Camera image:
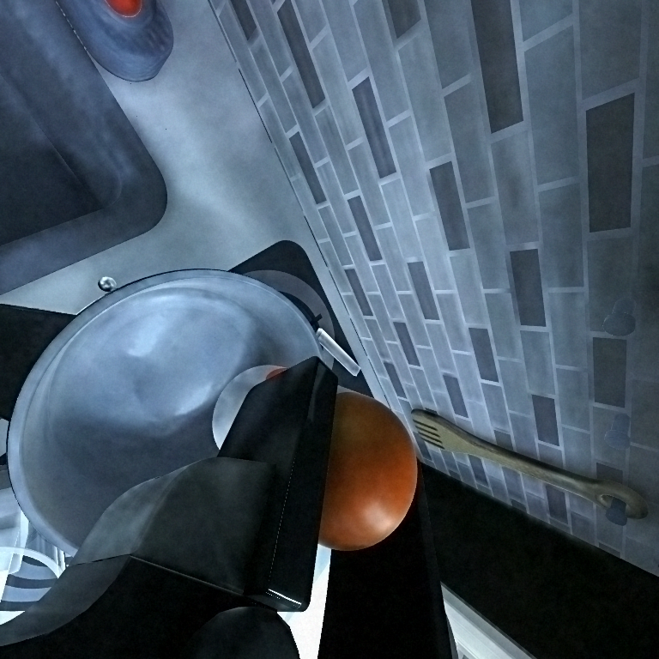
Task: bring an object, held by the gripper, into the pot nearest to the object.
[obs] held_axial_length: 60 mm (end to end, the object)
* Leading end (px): (263, 414)
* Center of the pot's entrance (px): (218, 415)
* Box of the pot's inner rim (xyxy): [22, 277, 324, 562]
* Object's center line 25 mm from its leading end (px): (298, 435)
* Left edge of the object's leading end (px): (211, 427)
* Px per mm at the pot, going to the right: 2.4
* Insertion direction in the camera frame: [-0.64, -0.08, 0.77]
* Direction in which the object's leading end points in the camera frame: [-0.55, 0.02, 0.83]
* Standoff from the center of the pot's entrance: 36.5 mm
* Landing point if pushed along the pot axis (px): (224, 389)
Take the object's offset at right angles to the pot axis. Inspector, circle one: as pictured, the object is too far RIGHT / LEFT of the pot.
Right
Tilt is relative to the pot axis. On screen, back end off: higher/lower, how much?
Higher, 6°
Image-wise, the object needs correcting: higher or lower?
Lower
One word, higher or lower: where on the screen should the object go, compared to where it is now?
lower
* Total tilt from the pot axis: 9°
